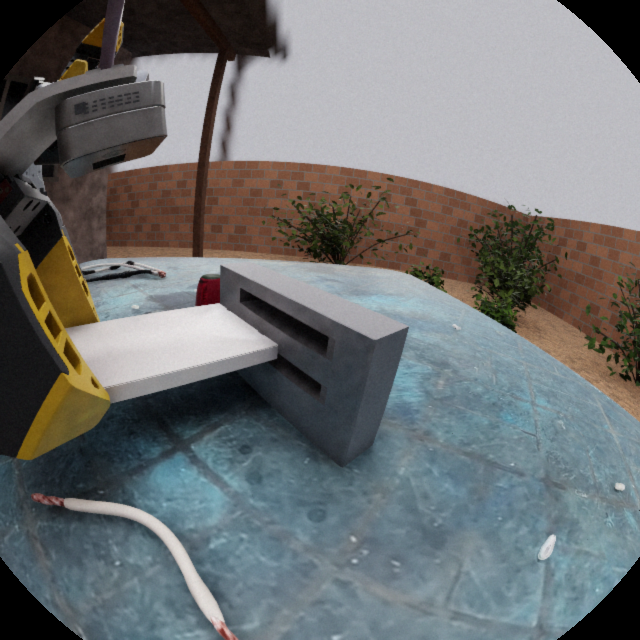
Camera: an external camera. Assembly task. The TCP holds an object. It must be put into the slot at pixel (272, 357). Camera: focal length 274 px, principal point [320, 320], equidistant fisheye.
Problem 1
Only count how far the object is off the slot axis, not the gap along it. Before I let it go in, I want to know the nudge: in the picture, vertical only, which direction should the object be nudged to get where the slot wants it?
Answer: Down

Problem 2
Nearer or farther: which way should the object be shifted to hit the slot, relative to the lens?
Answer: Nearer

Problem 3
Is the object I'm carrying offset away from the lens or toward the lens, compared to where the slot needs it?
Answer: It's offset away from the lens.
